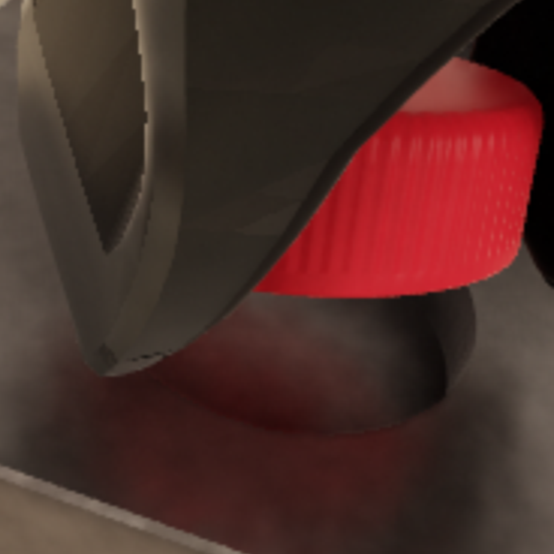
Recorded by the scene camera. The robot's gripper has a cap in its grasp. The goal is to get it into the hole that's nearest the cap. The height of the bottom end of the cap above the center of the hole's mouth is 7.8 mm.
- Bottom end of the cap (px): (313, 220)
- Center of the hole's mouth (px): (292, 283)
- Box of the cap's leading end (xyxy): [105, 163, 518, 299]
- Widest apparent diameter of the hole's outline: 387 px
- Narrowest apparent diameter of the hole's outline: 262 px
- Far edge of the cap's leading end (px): (348, 168)
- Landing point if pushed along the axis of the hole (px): (286, 296)
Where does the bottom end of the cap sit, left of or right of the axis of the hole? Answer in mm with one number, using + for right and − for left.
-0.1
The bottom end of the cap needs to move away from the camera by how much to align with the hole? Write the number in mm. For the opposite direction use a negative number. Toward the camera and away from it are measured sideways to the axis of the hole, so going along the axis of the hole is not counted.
1.6
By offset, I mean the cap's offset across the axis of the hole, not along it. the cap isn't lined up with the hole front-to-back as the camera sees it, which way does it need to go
back, away from the camera
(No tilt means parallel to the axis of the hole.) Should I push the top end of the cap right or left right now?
Right
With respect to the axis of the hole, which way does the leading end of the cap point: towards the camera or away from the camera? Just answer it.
Towards
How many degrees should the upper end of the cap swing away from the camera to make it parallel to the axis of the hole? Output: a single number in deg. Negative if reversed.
-19.1
